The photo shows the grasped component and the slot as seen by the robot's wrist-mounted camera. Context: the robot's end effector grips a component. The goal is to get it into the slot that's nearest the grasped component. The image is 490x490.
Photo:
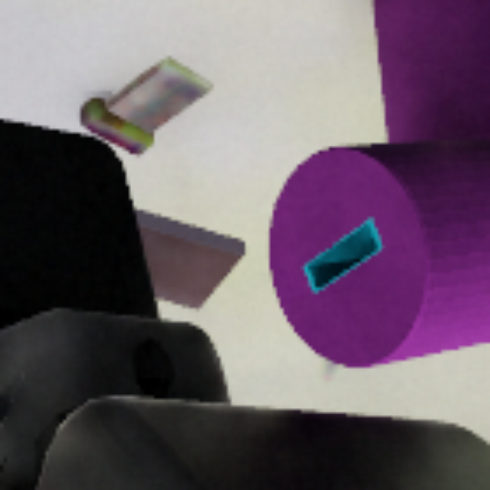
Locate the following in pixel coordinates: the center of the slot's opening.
[342, 257]

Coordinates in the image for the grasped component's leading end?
[221, 277]

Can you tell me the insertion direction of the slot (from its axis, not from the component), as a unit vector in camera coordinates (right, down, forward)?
[0.78, -0.05, 0.63]

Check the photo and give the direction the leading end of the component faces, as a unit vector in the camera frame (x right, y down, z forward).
[0.89, 0.28, 0.37]

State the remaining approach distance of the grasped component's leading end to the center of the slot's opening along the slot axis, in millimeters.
19 mm

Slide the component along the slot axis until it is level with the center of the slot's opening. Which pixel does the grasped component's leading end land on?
[354, 259]

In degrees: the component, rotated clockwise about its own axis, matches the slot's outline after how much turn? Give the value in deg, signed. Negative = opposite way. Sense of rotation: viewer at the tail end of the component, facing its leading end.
10

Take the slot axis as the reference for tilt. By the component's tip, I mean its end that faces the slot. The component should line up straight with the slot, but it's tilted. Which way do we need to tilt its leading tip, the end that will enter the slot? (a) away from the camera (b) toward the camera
a

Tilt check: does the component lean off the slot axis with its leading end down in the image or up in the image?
Down

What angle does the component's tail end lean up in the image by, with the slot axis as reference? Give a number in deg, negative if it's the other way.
21

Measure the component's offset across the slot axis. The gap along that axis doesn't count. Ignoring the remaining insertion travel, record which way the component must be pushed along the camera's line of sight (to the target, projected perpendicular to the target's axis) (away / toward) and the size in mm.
Away, 2 mm

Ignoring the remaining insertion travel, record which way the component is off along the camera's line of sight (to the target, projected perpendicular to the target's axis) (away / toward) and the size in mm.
Toward, 2 mm
